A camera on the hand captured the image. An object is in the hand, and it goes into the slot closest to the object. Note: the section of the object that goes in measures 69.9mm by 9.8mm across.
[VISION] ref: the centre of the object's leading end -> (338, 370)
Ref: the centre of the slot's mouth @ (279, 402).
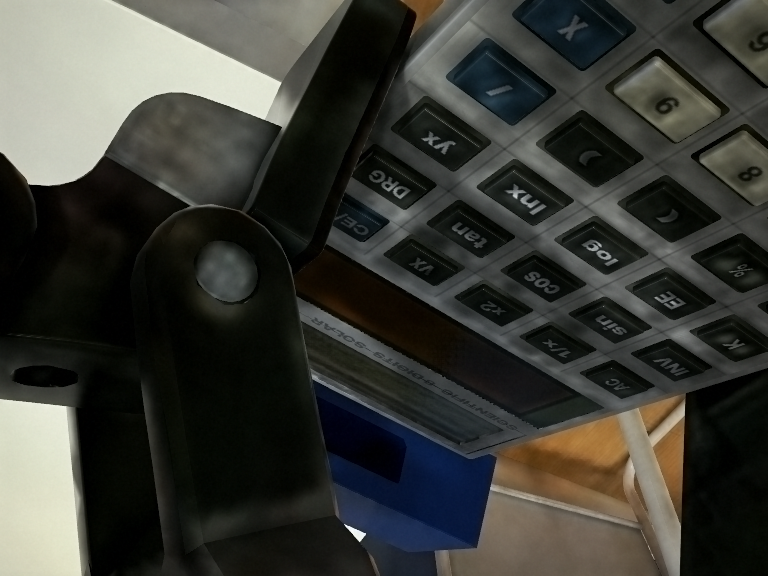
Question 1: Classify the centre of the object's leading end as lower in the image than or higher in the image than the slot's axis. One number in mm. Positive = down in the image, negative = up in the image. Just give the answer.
-0.5
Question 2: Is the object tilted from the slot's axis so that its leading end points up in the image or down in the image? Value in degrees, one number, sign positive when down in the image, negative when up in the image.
1
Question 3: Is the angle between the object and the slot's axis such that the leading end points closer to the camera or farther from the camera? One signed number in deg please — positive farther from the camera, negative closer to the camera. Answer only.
-5
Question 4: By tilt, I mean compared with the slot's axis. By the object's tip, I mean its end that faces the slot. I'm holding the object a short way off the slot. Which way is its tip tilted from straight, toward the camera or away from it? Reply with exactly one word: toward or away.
toward
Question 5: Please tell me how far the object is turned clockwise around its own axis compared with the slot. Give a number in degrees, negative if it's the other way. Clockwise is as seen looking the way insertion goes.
-1
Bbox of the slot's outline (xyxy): [126, 311, 410, 484]
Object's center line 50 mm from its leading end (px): (505, 277)
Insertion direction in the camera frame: [-0.50, 0.31, 0.81]
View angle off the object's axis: 34°
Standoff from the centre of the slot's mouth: 31.1 mm
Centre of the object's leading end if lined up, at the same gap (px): (340, 372)
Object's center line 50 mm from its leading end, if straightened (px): (492, 293)
